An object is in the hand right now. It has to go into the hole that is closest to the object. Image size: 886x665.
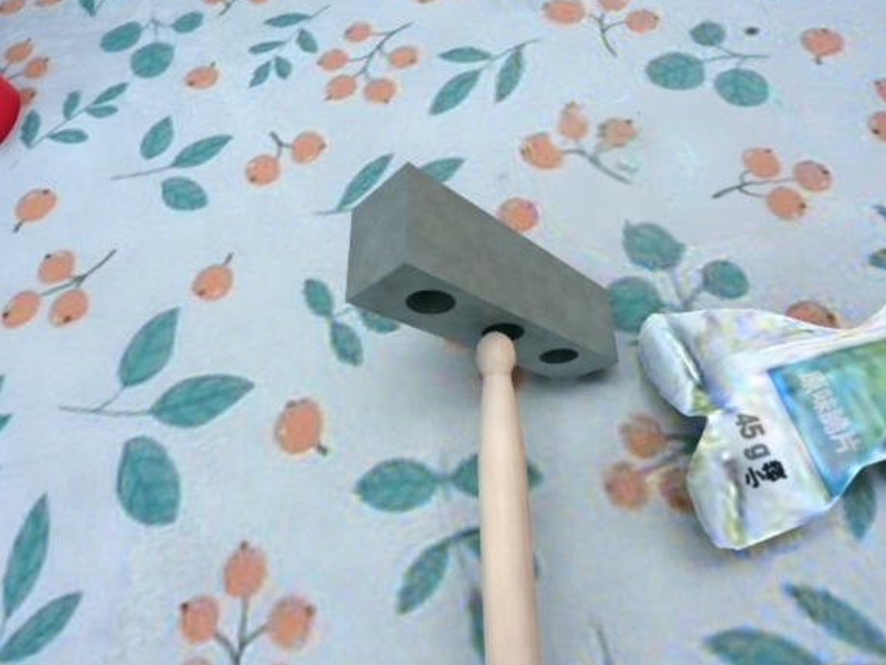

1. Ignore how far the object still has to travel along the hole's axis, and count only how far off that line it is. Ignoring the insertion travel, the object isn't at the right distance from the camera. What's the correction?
Move it farther from the camera.
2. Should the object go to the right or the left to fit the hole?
It should go to the right.
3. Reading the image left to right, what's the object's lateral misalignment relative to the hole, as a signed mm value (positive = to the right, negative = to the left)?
-3.0 mm
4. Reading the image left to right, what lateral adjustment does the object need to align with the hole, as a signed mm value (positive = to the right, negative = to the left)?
+3.0 mm
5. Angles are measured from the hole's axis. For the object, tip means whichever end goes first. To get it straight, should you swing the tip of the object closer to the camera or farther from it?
farther
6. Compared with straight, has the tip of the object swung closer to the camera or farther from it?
closer
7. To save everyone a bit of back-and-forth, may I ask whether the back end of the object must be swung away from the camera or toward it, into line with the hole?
Toward
